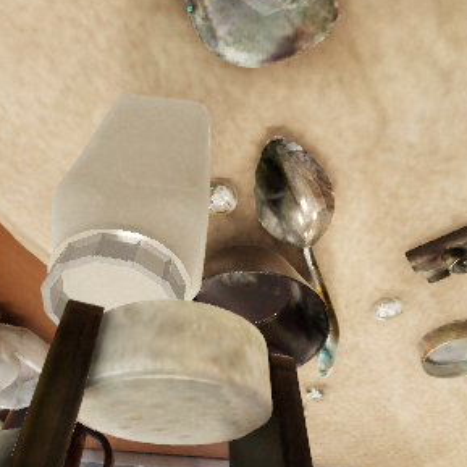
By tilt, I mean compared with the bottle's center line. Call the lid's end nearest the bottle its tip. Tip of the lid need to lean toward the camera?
No

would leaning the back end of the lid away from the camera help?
no

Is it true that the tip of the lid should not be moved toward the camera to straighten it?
Yes

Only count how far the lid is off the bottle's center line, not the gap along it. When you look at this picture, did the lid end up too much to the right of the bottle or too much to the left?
right

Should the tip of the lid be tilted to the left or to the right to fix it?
The tip should be tilted to the right.
